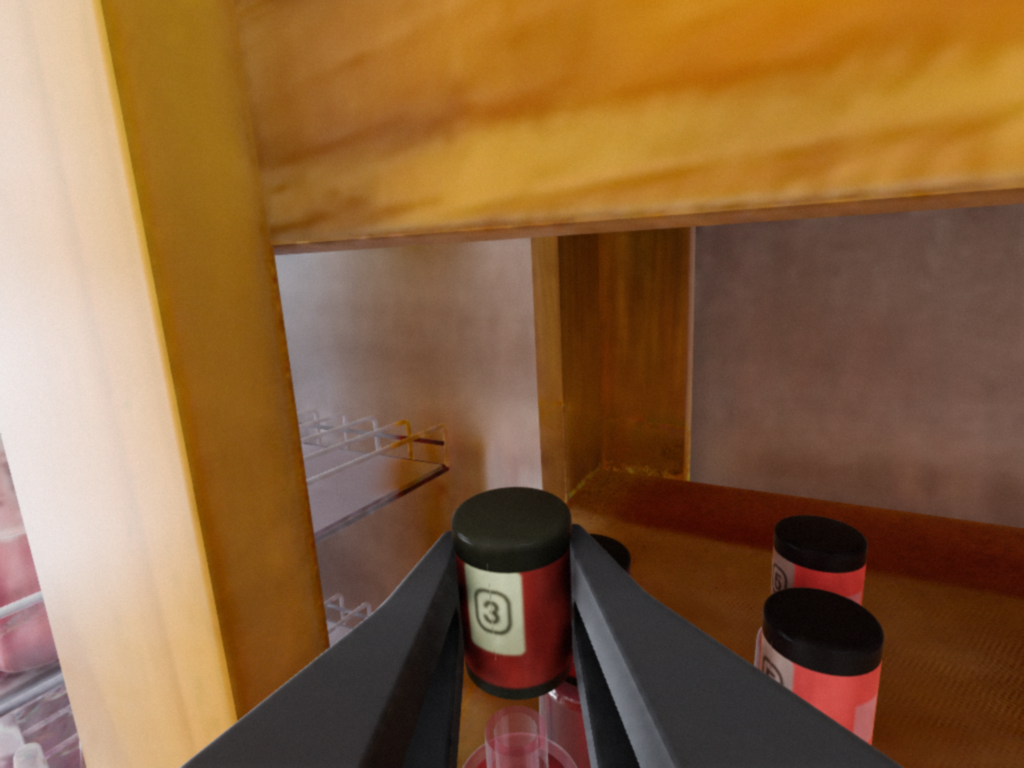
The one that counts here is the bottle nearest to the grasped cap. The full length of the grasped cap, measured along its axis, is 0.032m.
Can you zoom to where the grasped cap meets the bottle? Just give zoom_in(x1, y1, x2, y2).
zoom_in(360, 398, 730, 768)
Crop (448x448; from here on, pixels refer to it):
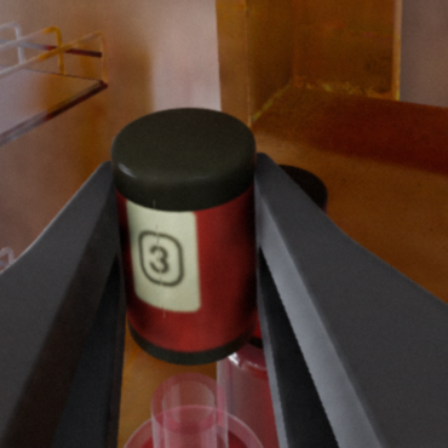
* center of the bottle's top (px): [188, 401]
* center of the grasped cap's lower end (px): [193, 311]
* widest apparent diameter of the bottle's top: 76 px
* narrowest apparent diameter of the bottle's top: 61 px
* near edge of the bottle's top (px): [190, 434]
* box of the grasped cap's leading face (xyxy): [126, 267, 259, 365]
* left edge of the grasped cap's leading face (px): [127, 316]
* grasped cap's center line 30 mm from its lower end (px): [183, 148]
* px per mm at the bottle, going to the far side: 4.7
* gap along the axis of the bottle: 18.9 mm
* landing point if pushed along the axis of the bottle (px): [197, 408]
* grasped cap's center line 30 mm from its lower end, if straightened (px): [184, 143]
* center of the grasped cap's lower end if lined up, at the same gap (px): [183, 306]
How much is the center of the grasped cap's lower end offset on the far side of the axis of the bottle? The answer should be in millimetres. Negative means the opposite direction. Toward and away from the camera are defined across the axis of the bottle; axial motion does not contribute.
-1.5
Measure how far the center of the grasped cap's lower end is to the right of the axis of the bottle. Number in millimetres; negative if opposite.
1.5
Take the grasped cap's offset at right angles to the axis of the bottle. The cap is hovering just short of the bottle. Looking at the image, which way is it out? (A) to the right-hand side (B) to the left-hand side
A
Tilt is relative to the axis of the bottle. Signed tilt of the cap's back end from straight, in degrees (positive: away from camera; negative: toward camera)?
-3°
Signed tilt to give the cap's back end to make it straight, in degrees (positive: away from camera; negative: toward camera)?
+3°
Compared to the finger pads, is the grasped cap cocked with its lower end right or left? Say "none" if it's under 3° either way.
none
